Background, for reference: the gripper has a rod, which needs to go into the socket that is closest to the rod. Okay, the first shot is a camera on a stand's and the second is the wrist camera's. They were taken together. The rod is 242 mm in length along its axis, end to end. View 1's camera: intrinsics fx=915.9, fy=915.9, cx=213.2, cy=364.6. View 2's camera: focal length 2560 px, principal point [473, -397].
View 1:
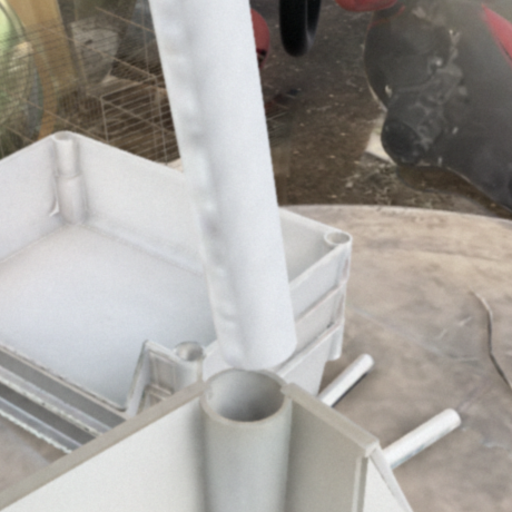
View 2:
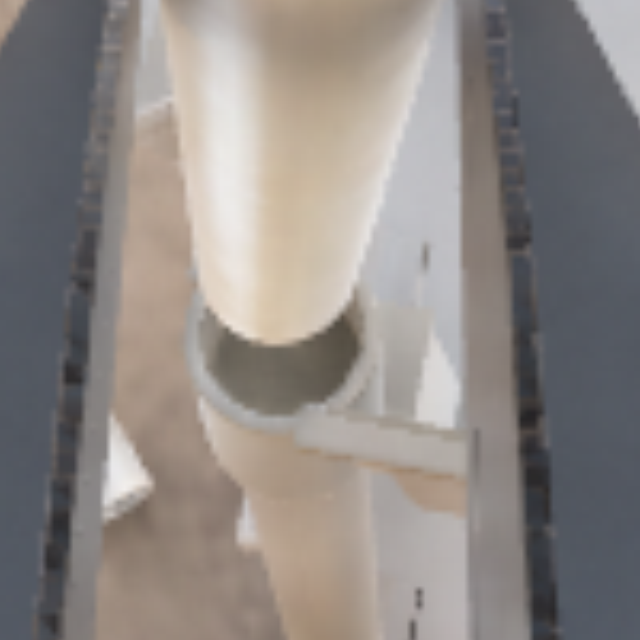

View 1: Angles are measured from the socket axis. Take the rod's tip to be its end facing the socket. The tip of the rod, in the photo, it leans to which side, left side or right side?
right
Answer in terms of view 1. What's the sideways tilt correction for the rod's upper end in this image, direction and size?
Right, 9°
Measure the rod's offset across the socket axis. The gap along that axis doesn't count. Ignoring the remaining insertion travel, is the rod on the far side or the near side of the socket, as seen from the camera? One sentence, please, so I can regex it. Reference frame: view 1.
It is on the near side.
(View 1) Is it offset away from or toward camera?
Toward
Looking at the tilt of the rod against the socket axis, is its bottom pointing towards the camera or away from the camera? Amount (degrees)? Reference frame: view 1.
Towards, 2°
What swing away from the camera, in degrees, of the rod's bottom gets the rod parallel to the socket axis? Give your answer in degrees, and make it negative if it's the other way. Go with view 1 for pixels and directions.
2
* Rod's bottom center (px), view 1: [258, 347]
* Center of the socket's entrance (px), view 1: [245, 395]
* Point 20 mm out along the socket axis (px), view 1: [246, 311]
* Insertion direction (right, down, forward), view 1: [0.02, 0.78, 0.62]
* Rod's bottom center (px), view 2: [277, 261]
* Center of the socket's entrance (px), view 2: [281, 332]
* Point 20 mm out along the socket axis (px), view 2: [271, 273]
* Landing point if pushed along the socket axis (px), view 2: [284, 300]
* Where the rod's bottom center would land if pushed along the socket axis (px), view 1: [257, 401]
